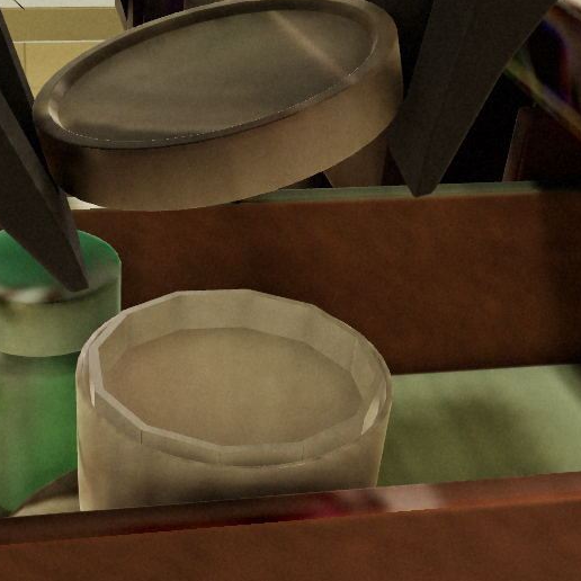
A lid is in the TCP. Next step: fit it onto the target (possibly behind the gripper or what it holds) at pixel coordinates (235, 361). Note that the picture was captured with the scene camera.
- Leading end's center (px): [222, 121]
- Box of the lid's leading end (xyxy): [50, 47, 403, 211]
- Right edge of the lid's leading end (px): [403, 87]
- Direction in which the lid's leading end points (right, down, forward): [0.22, 0.77, 0.60]
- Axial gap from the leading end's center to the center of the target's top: 34.9 mm
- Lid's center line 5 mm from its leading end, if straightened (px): [224, 88]
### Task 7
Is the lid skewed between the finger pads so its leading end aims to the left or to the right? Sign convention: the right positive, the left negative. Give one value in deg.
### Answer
0
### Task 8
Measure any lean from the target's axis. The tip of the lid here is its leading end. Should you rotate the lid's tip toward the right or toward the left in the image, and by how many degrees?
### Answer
Toward the left, 15°
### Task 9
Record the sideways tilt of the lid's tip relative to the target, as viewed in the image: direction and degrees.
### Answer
Right, 15°
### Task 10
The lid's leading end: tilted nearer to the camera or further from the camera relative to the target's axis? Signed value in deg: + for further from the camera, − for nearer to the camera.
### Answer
2
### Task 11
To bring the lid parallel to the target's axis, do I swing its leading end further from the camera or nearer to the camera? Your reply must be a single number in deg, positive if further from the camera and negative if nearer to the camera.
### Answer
-2
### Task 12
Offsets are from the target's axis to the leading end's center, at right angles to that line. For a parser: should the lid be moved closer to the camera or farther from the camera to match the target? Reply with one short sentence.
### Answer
It should be moved closer to the camera.
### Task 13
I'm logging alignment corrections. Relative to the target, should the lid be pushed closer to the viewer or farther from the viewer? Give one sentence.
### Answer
It should be pushed closer to the viewer.
